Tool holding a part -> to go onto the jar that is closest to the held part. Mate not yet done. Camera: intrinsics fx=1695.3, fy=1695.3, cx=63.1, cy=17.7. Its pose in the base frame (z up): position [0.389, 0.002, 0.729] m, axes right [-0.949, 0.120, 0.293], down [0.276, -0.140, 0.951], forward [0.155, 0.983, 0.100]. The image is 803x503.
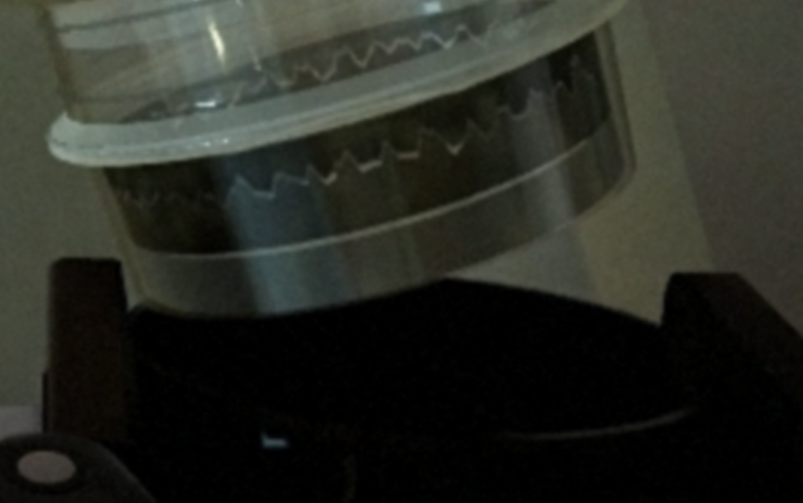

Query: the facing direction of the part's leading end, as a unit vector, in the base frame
[-0.31, 0.05, -0.95]
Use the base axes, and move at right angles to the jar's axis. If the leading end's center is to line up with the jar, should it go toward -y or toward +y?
+y
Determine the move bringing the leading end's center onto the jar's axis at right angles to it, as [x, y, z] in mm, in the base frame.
[0.1, 7.1, 0.0]
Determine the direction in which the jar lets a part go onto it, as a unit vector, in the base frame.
[0.00, 0.00, -1.00]
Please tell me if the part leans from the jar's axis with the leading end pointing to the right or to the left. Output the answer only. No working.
Right
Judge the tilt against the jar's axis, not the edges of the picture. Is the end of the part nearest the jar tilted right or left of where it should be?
right
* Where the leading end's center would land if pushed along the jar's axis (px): (382, 238)
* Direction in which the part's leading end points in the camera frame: [0.03, -1.00, -0.09]
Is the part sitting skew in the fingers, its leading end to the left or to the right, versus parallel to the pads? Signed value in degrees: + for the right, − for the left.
0
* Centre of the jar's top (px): (377, 218)
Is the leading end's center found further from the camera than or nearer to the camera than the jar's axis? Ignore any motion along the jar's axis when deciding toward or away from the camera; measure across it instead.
Nearer
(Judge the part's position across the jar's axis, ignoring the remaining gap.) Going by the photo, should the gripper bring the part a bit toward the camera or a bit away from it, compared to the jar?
A bit away from the camera, 7 mm.
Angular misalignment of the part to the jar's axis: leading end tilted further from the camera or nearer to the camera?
Further
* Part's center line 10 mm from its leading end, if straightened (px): (442, 440)
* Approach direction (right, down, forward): [-0.29, -0.95, -0.10]
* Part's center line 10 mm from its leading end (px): (407, 446)
